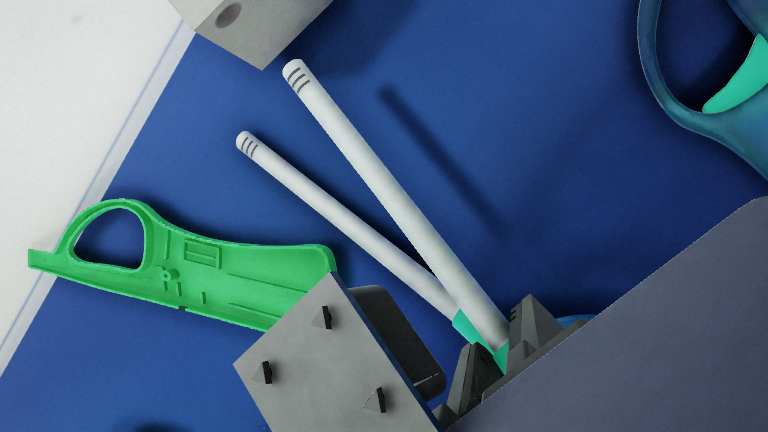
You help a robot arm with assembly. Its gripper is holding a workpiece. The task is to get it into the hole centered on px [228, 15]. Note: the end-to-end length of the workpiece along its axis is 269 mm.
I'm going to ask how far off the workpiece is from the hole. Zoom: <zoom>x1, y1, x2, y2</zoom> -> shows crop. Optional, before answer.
<zoom>210, 0, 380, 170</zoom>
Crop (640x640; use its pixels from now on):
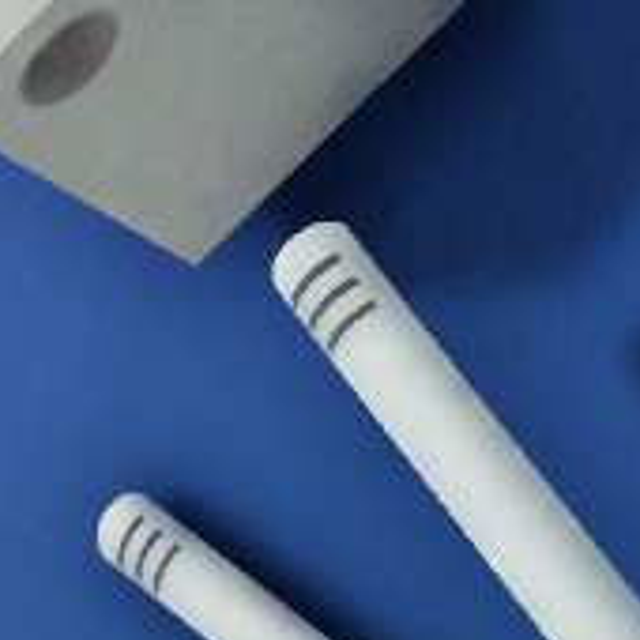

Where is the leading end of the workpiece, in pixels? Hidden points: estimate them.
(303, 247)

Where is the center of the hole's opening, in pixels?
(71, 58)

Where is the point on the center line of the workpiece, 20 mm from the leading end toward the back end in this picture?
(444, 417)

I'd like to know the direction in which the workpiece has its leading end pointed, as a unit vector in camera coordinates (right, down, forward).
[-0.62, -0.76, 0.21]

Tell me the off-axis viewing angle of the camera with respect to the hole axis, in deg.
58°

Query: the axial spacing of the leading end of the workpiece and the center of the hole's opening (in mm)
19.5 mm

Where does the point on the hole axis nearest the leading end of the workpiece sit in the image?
(213, 228)

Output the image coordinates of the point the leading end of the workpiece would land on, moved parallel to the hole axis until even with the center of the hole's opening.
(167, 86)

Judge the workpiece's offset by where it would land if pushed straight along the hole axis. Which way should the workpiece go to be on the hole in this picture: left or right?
left

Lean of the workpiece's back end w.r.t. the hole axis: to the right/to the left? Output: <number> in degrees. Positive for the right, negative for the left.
-1

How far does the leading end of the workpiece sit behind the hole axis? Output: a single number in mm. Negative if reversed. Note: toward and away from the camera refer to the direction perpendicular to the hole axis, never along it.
12.7

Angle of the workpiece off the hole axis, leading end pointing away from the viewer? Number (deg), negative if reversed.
1
